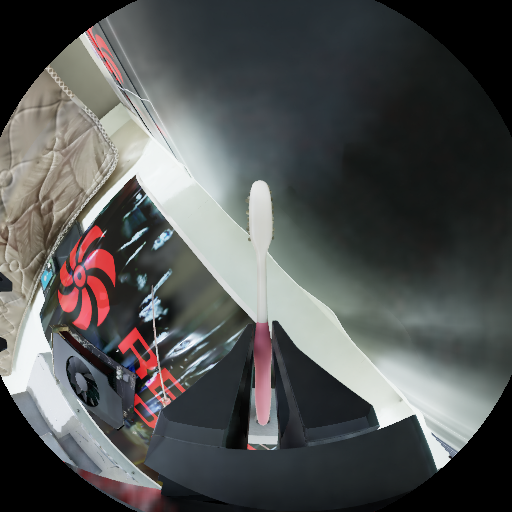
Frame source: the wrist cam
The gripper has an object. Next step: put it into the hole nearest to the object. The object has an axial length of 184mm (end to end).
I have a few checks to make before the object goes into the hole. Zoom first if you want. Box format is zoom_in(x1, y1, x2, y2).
zoom_in(220, 360, 320, 460)
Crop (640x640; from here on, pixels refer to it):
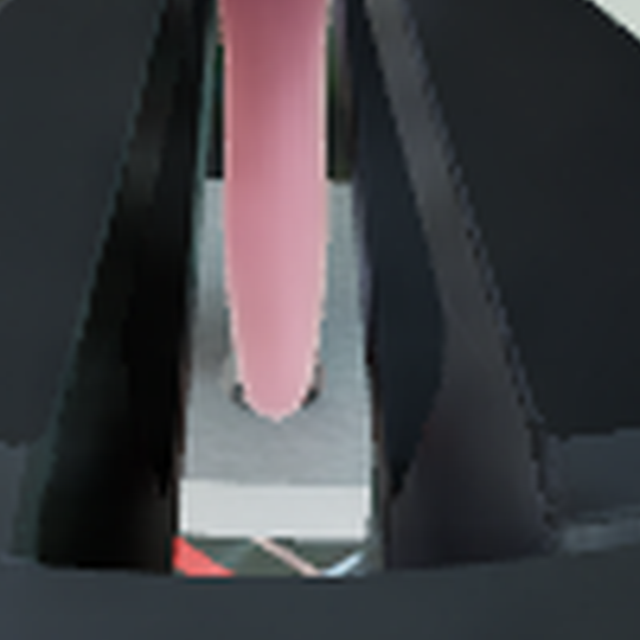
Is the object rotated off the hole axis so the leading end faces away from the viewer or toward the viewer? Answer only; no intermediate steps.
Toward
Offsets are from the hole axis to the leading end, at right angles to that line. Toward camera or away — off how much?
7.0 mm toward the camera.
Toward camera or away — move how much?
7.0 mm away from the camera.
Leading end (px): [275, 411]
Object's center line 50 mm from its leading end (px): [274, 199]
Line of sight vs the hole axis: 28.8 deg
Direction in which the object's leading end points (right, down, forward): [0.02, 0.98, 0.18]
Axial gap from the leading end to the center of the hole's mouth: 1.4 mm
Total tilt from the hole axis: 3.1 deg
